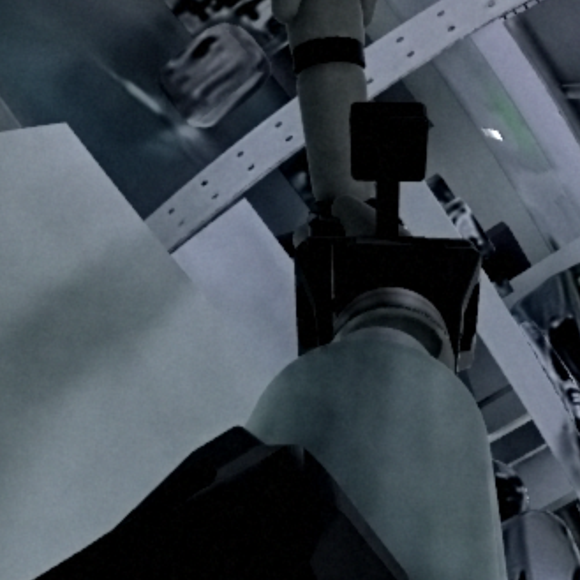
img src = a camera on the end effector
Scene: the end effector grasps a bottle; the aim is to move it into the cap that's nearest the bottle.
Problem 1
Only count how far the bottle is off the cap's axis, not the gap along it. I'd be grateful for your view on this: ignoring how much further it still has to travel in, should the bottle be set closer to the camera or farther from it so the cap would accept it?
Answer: farther
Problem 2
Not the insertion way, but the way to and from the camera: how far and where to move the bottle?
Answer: 2.4 mm farther from the camera
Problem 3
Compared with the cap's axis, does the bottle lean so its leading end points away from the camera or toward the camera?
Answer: Toward
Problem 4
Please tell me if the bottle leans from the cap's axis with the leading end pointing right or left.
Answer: Right
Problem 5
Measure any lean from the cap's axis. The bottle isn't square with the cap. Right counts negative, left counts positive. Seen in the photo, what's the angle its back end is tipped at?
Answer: 4°
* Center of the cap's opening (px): (390, 368)
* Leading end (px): (379, 378)
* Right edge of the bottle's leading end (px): (436, 380)
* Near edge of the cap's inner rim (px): (390, 312)
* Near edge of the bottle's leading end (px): (378, 326)
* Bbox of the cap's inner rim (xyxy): [331, 312, 449, 419]
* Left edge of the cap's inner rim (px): (331, 368)
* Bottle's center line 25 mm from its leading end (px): (373, 414)
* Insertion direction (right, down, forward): [0.07, -0.40, 0.91]
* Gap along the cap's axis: 13.8 mm
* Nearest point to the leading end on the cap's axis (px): (391, 384)
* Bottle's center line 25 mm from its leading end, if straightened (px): (378, 412)
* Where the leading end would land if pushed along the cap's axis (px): (379, 363)
